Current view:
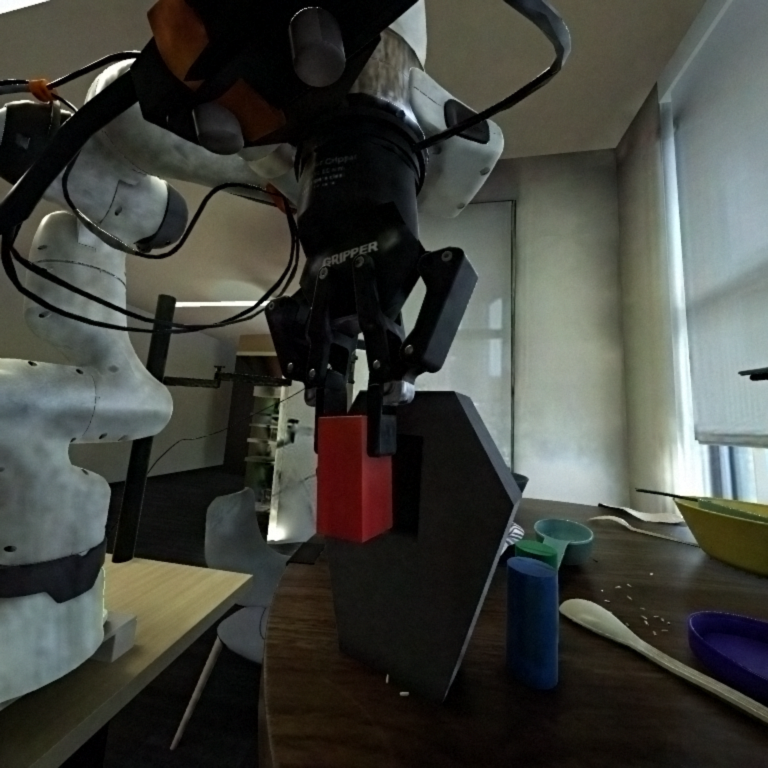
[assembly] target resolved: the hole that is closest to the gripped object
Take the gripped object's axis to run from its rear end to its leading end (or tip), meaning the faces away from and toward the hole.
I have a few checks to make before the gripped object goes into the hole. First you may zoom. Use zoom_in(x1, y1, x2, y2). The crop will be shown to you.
zoom_in(290, 370, 560, 640)
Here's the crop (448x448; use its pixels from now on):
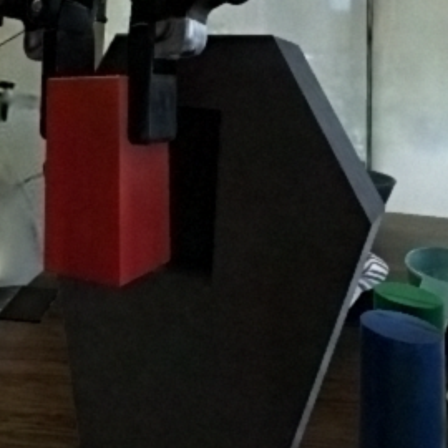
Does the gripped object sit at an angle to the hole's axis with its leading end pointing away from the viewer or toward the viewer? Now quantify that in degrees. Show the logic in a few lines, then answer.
If it were straight, the gripped object would be seen about 33° from end-on
It's seen about 35° from end-on
Its rear end leans 35 - 33 = 2° away from the viewer, so its leading end points toward the viewer
Final answer: 2 degrees toward
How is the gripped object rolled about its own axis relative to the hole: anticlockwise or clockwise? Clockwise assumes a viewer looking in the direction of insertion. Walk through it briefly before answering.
Across its leading end, its midline runs from (132, 79) to (133, 254)
Matched to the hole, that would run from (138, 79) to (127, 253)
So it's rolled about 5° anticlockwise
Final answer: Anticlockwise
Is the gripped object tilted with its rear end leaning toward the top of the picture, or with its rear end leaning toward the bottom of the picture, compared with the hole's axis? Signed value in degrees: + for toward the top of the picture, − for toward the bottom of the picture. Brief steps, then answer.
Leading end at (133, 164)
20 mm back along its center line: (98, 171)
If it were straight, that would be at (99, 170)
The difference has a component of 0.8 px toward the bottom of the picture
At about 3.24 px/mm, that's 0.8 / 3.24 = 0.2 mm
Its rear end leans asin(0.2 / 20) = 1° that way, so its leading end points toward the top of the picture
Final answer: -1
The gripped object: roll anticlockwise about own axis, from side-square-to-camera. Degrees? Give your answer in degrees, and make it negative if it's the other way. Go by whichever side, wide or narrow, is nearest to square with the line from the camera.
-12
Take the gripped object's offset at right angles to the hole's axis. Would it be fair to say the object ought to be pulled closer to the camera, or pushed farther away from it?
pulled
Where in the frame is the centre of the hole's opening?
(177, 189)
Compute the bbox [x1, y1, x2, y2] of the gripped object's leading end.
[99, 78, 171, 260]
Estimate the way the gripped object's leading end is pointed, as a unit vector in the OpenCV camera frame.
[0.52, 0.12, 0.84]
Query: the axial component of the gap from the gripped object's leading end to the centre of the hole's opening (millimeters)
19.6
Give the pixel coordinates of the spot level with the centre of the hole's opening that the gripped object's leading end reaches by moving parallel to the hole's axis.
(160, 160)
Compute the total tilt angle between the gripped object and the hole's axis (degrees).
2
